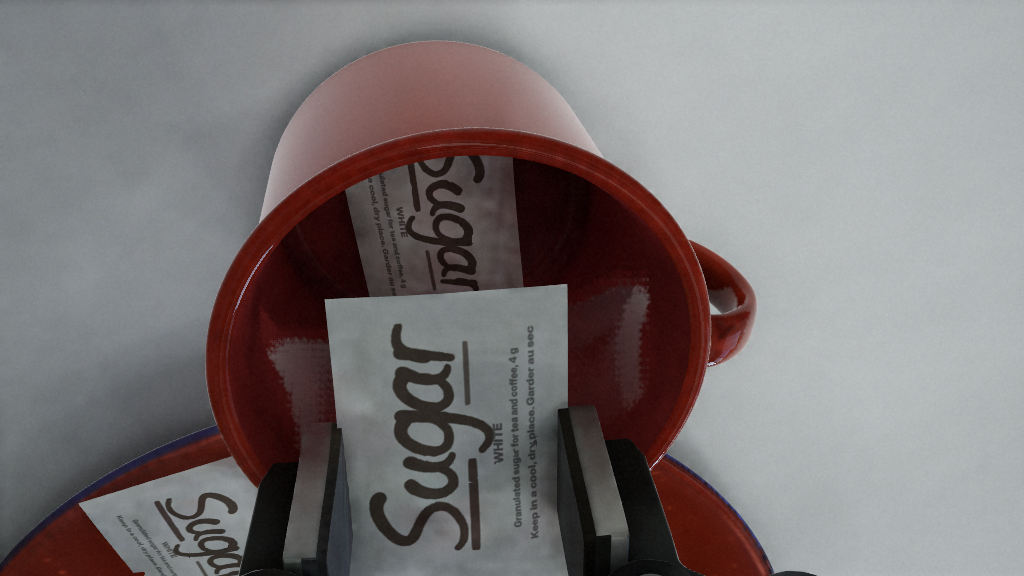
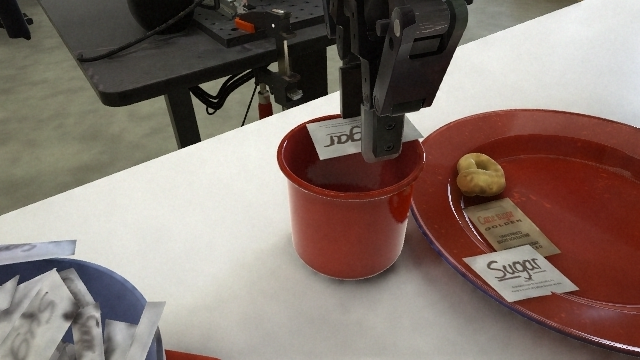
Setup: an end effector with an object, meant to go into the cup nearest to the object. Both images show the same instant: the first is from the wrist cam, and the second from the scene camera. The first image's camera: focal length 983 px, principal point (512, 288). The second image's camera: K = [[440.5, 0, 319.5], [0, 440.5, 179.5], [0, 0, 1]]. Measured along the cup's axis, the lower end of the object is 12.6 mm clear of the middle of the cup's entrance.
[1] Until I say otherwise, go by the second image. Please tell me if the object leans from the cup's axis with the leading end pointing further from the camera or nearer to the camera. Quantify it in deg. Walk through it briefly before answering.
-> If it were straight, the object would be seen about 58° from end-on
It's seen about 57° from end-on
Its tail end leans 58 - 57 = 1° nearer to the camera, so its leading end points further from the camera
Answer: 1 deg further

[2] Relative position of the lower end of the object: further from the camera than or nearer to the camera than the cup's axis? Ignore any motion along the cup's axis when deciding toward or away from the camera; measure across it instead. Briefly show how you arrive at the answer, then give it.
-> The second image: leading end at (358, 133), cup at (350, 149)
The first image: leading end at (458, 436), cup at (468, 375)
Let g be the gap along the axis, d the offset away from the second image's camera, and s the offset to the right in the second image
s ≈ 4.5 mm
In the second image it looks 9.4 mm out along the axis: 0.83 g + 0.56 d - 0.01 s = 9.4
In the first image it looks -3.7 mm across the axis (right is positive): 0.89 d - 0.45 s = -3.7
Solving: g = 12.6 mm, d = -1.9 mm
Answer: nearer

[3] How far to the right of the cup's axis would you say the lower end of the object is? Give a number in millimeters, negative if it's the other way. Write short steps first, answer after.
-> Leading end at (358, 133), cup at (350, 149)
Gap along the axis ≈ 12.6 mm
Pushed straight in, it lands at (357, 150)
Its miss has a component of 7.3 px to the right
Scale that way ≈ 1.63 px/mm
Offset = 7.3 / 1.63 = 4.5 mm
Answer: 4.5
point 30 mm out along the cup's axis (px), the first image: (491, 485)
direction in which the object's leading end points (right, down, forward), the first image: [-0.16, -0.42, 0.89]
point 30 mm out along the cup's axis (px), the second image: (351, 105)
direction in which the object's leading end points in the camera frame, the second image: [0.09, 0.78, 0.62]
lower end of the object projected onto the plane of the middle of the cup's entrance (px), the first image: (451, 393)
